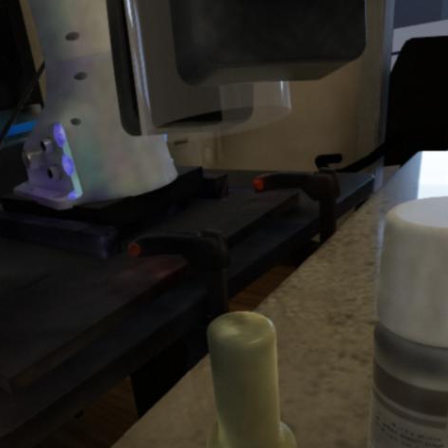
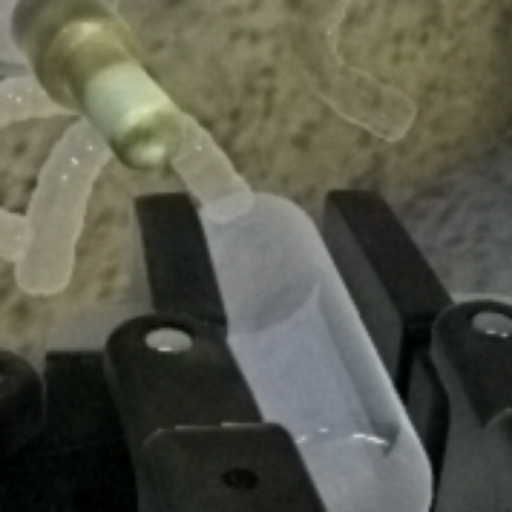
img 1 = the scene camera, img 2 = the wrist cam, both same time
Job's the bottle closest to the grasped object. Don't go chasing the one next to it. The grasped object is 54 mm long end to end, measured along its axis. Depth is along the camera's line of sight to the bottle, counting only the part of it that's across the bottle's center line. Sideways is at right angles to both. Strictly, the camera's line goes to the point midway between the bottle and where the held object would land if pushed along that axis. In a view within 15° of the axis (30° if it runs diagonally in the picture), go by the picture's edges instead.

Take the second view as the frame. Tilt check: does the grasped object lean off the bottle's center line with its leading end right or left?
Right

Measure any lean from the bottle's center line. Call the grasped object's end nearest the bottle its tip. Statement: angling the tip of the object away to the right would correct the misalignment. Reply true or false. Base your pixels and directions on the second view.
false

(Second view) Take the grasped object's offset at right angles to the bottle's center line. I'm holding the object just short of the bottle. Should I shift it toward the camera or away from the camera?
I should shift it toward the camera.

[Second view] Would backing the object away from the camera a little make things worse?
Yes

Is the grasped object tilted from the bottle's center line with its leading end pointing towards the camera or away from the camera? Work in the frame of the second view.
Away

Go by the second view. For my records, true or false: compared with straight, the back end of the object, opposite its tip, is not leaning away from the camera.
True
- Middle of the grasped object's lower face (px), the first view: [214, 126]
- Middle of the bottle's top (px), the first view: [240, 325]
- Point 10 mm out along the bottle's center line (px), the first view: [236, 275]
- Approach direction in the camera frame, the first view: [0.16, 0.89, 0.42]
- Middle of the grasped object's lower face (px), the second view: [245, 264]
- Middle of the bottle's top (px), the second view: [152, 139]
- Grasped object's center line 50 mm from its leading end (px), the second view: [328, 481]
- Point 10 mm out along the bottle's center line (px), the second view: [176, 169]
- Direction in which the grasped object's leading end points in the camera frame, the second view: [-0.02, -0.37, 0.93]
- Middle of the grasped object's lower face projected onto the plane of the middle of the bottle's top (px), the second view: [152, 149]
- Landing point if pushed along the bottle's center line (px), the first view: [232, 328]
